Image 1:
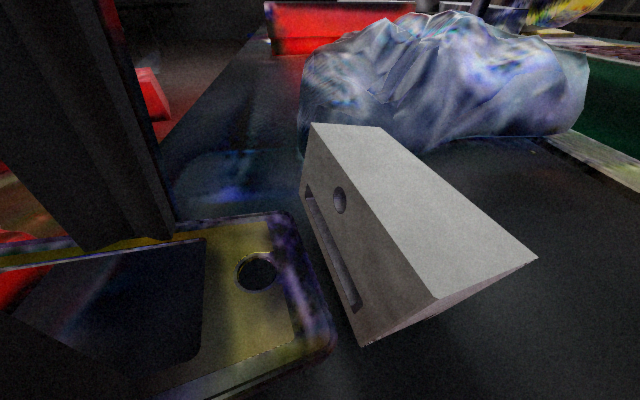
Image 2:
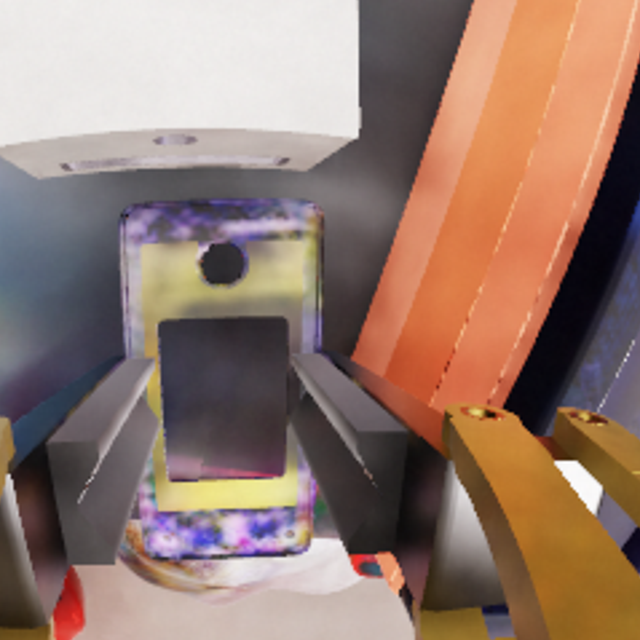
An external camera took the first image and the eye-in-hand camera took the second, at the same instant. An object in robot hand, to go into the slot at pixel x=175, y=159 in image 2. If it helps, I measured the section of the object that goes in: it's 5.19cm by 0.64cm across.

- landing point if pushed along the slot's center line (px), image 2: (221, 157)
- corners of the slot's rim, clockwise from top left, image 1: (308, 186), (360, 297), (351, 307), (305, 199)
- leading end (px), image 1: (308, 263)
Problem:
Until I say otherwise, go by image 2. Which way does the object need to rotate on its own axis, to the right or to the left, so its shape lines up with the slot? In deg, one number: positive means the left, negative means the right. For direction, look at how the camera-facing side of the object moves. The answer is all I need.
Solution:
-5
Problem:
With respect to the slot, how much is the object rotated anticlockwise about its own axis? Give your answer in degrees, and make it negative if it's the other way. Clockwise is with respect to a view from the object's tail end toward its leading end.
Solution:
5
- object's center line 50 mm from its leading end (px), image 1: (116, 311)
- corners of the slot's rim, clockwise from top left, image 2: (66, 163), (283, 158), (276, 164), (73, 170)
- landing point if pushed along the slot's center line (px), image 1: (339, 256)
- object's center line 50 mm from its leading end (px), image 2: (224, 386)
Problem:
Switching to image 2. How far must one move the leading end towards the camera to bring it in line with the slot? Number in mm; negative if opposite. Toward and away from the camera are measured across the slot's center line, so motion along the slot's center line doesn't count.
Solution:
-2.3
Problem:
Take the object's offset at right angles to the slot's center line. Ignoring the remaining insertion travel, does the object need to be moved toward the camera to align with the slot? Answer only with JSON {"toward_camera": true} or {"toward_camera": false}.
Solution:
{"toward_camera": false}
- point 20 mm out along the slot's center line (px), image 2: (174, 232)
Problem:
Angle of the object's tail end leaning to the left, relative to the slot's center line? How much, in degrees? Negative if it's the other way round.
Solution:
-1
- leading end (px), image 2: (221, 200)
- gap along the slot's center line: 11.8 mm
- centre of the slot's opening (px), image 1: (326, 235)
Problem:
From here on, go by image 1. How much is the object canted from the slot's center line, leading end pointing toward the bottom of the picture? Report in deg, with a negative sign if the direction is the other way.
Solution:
-1
